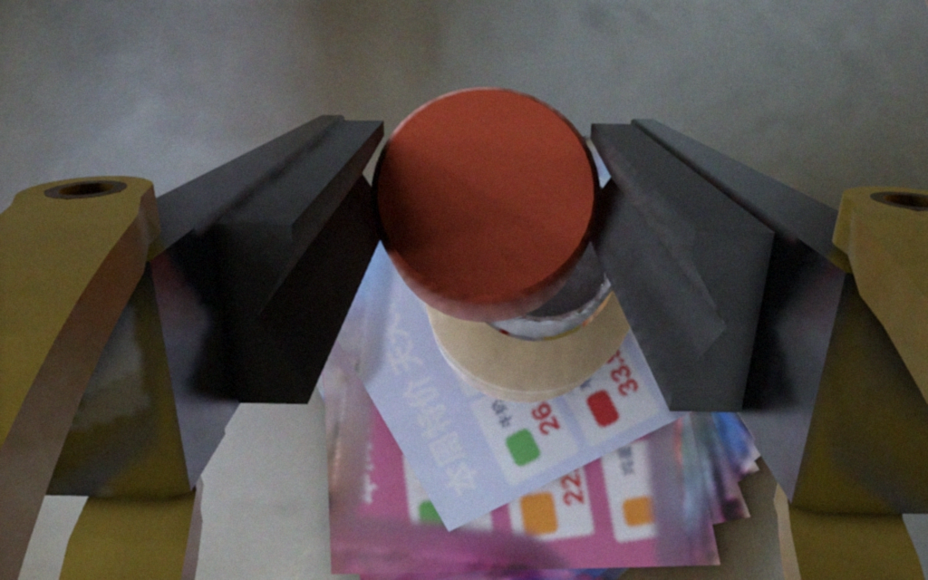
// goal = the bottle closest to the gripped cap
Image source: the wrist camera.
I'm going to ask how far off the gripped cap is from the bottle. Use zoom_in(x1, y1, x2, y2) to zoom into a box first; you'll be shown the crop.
zoom_in(230, 50, 710, 530)
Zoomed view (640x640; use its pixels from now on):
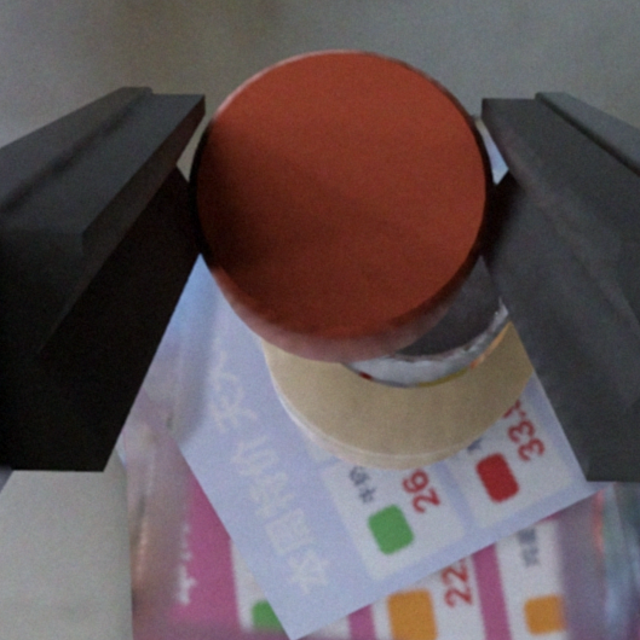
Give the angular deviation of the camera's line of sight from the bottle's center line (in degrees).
15.6
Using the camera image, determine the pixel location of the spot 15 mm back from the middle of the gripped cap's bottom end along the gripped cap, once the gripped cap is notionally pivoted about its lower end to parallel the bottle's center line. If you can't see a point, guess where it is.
(339, 199)
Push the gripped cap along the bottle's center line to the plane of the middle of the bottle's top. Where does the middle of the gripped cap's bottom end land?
(341, 247)
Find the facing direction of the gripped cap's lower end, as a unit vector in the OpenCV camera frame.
[0.03, 0.20, 0.98]
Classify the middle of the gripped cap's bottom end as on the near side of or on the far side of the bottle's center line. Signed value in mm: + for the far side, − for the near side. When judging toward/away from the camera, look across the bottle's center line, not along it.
0.1
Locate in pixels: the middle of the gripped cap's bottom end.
(340, 231)
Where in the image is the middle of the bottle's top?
(415, 257)
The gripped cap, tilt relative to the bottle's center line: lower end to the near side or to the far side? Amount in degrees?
0.3° to the near side
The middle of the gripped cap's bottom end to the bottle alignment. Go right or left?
Right
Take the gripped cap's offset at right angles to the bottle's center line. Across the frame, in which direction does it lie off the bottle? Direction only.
left
